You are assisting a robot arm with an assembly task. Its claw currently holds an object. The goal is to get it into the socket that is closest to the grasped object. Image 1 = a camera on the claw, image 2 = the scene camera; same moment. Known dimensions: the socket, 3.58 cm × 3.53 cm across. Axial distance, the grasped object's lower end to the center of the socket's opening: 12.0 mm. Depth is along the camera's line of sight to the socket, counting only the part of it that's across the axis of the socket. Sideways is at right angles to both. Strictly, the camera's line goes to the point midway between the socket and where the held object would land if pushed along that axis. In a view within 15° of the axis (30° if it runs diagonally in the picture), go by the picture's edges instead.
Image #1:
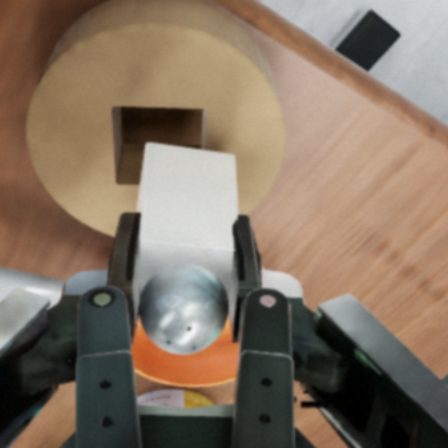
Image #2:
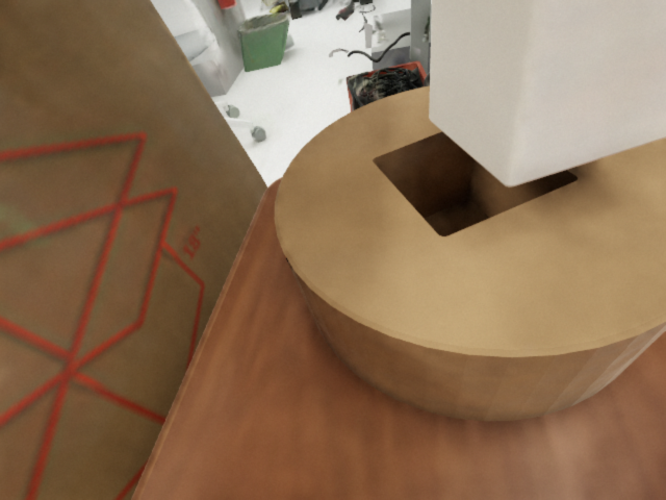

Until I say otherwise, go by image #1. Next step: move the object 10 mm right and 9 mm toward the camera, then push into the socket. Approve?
Not yet. That move goes the wrong way. Tilt the object's tail end 4.4 deg away from the camera, pivoting on its leading end. Twist it 7.5 deg counterclockwise, as seen from its tail end. Move the object 10 mm left and 9 mm toward the camera. Then push it straight in.
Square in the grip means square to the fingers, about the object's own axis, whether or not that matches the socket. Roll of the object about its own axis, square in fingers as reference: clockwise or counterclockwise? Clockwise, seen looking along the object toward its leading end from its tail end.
clockwise
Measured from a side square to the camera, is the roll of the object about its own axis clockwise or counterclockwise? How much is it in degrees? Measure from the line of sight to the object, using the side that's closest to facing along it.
clockwise, 8.6 deg
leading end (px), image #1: x=184, y=186
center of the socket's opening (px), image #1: x=159, y=148
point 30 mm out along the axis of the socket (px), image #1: x=156, y=193
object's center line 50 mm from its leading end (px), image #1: x=184, y=269
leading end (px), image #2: x=535, y=126
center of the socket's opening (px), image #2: x=463, y=168
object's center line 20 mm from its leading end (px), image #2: x=555, y=17
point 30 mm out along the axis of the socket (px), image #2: x=477, y=37
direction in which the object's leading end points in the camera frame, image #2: [0.22, 0.71, 0.67]
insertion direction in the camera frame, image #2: [0.19, 0.66, 0.73]
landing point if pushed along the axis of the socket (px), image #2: x=523, y=172
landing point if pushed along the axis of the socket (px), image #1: x=184, y=168
